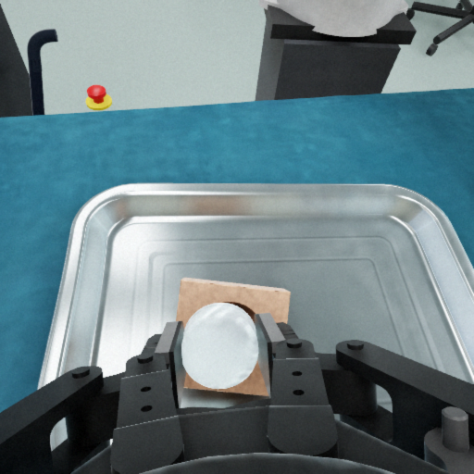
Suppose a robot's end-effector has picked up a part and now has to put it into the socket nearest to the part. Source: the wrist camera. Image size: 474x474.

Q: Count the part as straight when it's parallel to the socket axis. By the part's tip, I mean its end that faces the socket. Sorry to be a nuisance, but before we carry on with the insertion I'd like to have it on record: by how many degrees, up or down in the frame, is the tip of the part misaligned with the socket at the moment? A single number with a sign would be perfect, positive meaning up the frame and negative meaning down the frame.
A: +8°
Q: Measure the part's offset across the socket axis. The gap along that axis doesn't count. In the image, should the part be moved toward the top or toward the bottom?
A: Bottom
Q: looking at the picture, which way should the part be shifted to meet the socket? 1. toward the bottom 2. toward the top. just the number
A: 1
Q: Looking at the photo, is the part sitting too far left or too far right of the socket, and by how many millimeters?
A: Too far left, 4.2 mm
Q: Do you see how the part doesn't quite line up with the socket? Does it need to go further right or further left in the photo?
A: It needs to go further right.
